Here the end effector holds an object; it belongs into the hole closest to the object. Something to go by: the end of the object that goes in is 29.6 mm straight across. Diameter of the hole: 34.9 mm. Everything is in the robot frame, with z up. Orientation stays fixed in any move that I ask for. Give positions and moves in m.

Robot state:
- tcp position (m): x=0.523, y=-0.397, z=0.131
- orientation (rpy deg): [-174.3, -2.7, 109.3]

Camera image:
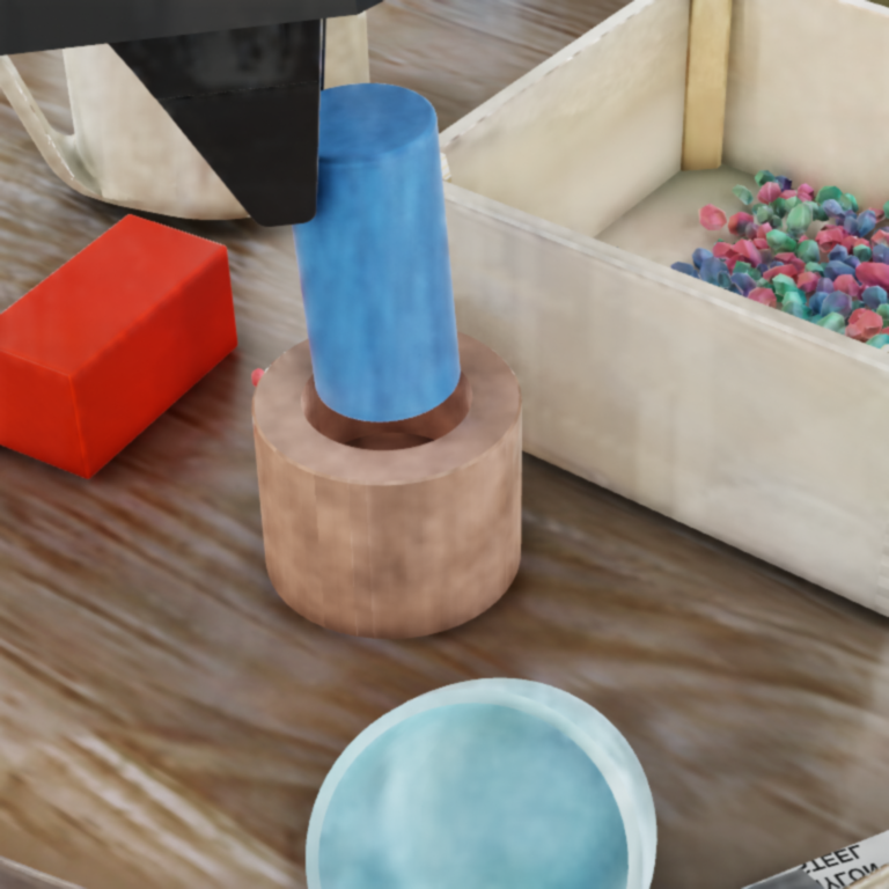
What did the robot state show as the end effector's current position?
x=0.523, y=-0.397, z=0.131
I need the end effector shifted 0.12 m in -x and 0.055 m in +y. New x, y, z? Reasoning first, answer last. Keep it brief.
Now at x=0.523, y=-0.397, z=0.131
Move by x=-0.120, y=0.055, z=0.000
x: 0.523 - 0.120 = 0.403
y: -0.397 + 0.055 = -0.342
z: 0.131 + 0.000 = 0.131
=> x=0.403, y=-0.342, z=0.131
